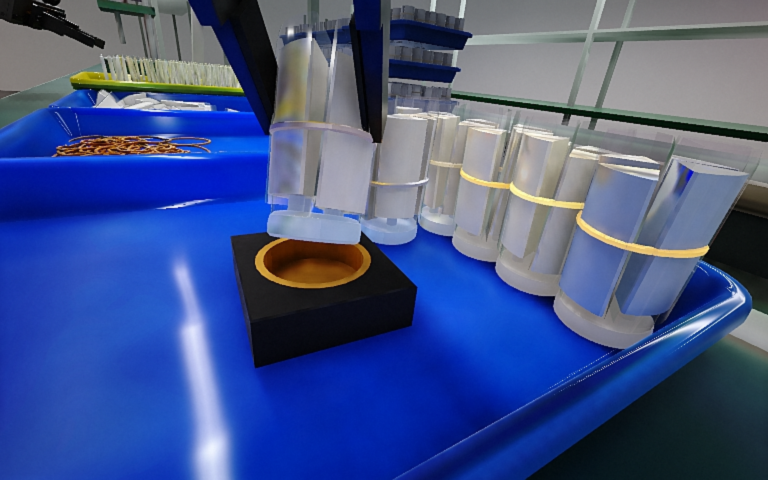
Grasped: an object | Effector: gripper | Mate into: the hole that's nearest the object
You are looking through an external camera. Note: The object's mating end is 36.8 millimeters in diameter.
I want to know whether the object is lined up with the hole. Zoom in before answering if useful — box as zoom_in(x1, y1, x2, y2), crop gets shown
zoom_in(160, 0, 520, 360)
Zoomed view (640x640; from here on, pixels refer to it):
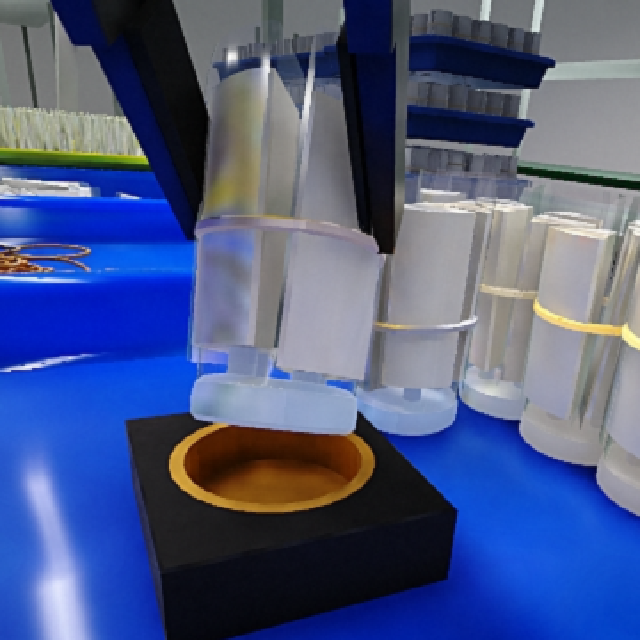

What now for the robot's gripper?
Swing the object's tail end 6° left and 23° closer to the camera, pivoting on its bottom. Then push it straight in.

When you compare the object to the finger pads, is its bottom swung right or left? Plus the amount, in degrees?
0°
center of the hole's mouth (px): x=275, y=456
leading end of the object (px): x=274, y=426
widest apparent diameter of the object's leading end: 165 px
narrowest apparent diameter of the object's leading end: 7 px
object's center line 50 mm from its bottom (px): x=297, y=204
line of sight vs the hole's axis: 61°
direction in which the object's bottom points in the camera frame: [-0.11, 0.99, 0.02]
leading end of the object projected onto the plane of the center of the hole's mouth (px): x=274, y=456
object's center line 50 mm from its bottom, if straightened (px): x=273, y=190
